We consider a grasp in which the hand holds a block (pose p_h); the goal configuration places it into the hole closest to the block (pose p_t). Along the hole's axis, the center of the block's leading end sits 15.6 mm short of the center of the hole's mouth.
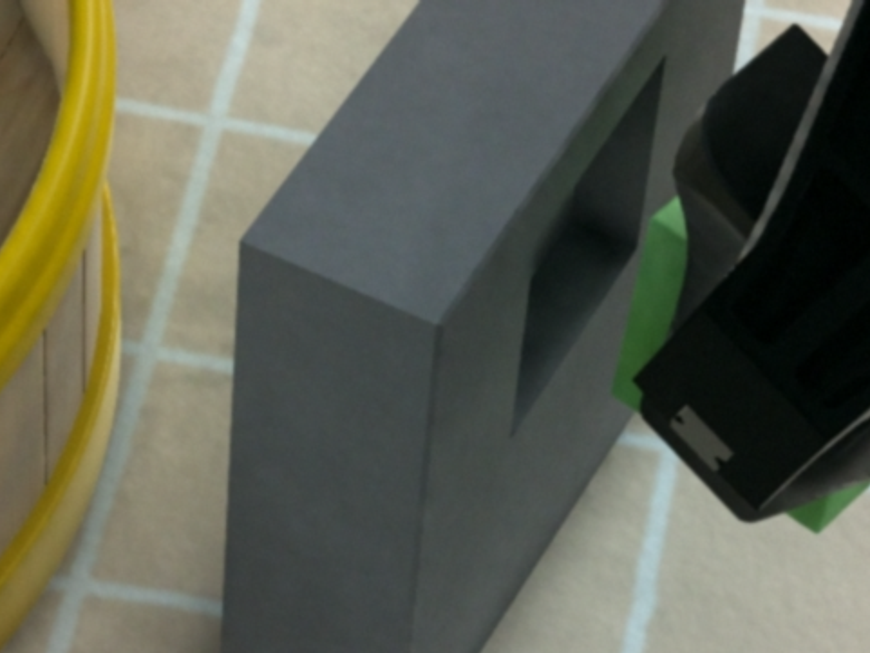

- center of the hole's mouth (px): (587, 247)
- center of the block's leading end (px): (707, 239)
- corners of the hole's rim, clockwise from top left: (666, 52), (637, 249), (509, 440), (533, 244)
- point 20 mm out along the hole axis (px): (725, 304)
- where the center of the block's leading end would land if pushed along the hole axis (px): (599, 194)
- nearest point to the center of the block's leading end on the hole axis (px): (694, 292)

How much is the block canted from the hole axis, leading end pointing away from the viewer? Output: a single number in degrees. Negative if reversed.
7.1

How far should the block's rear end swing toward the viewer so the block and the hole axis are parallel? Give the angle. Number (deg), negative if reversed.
-7.1

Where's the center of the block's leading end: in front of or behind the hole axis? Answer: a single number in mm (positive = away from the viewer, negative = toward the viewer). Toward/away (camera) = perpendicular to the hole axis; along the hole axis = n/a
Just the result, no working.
-5.6

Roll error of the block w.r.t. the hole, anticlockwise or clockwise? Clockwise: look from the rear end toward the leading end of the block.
clockwise

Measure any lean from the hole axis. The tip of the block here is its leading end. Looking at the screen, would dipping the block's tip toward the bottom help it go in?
Yes
